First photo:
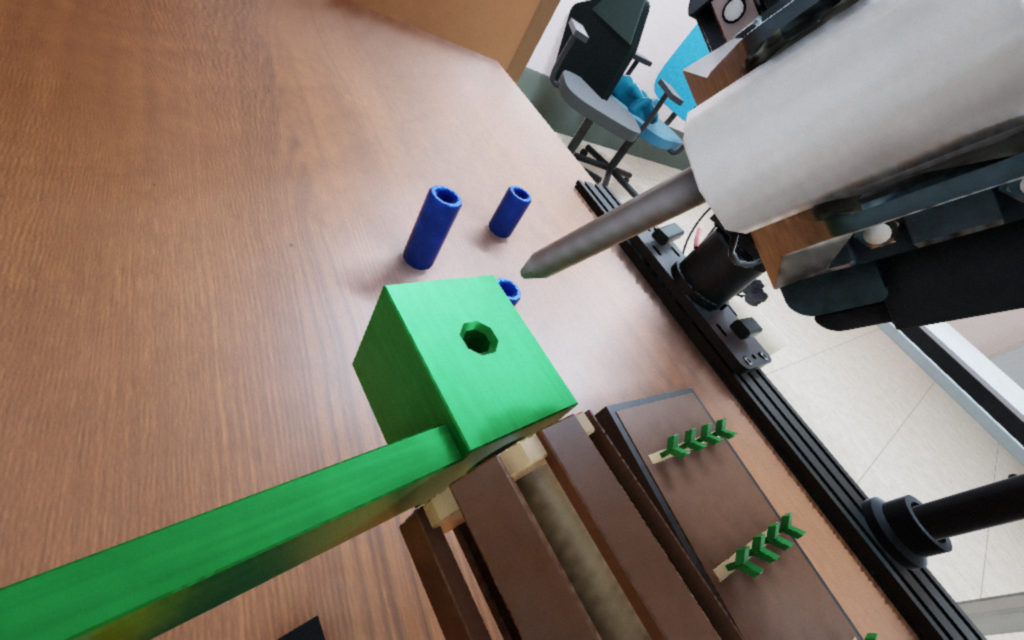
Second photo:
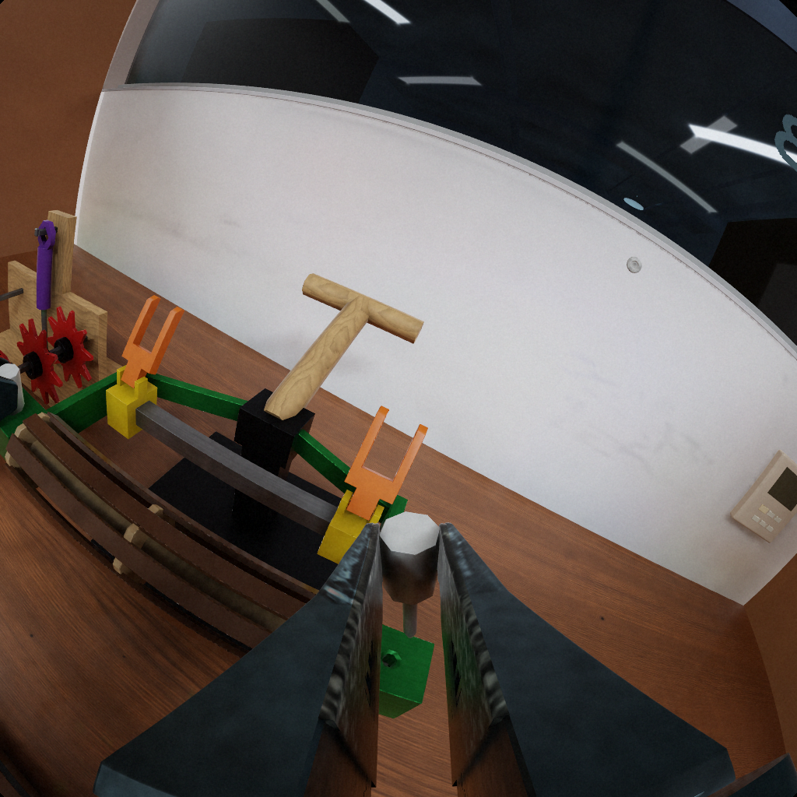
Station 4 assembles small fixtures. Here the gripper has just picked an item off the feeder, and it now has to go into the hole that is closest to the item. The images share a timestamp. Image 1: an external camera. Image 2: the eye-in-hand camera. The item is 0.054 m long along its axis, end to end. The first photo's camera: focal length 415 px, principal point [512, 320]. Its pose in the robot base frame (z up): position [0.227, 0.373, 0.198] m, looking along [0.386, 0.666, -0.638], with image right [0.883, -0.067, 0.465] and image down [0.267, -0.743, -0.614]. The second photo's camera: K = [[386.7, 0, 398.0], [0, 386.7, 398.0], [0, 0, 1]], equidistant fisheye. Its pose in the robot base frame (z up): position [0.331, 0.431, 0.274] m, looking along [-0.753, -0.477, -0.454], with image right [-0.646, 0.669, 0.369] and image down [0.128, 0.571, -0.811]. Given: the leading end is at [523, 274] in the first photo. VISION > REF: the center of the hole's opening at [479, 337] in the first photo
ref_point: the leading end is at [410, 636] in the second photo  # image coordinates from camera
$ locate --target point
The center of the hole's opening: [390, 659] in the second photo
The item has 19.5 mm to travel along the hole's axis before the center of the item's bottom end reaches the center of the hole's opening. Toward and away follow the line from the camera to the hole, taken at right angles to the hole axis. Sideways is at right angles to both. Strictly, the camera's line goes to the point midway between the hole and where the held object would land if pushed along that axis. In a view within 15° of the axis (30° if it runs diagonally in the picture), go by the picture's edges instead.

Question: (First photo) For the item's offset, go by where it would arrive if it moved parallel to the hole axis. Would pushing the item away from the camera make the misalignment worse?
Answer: No
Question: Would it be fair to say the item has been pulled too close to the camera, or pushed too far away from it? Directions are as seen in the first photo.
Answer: pulled
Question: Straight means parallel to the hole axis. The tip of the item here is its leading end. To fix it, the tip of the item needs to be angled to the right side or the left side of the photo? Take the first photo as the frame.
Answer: It needs to be angled to the right side.
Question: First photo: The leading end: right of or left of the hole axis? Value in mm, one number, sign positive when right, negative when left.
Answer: -0.2
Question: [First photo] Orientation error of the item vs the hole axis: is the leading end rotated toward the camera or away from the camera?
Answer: away
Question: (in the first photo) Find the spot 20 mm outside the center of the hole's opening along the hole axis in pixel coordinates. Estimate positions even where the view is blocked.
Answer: [528, 268]
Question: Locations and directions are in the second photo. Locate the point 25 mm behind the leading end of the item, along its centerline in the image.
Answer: [410, 597]
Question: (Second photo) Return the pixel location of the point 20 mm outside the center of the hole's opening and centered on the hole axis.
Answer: [411, 639]
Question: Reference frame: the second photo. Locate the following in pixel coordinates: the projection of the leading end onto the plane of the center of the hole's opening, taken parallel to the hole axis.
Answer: [389, 655]
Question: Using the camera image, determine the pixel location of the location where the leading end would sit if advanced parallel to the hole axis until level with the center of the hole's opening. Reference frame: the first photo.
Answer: [475, 341]
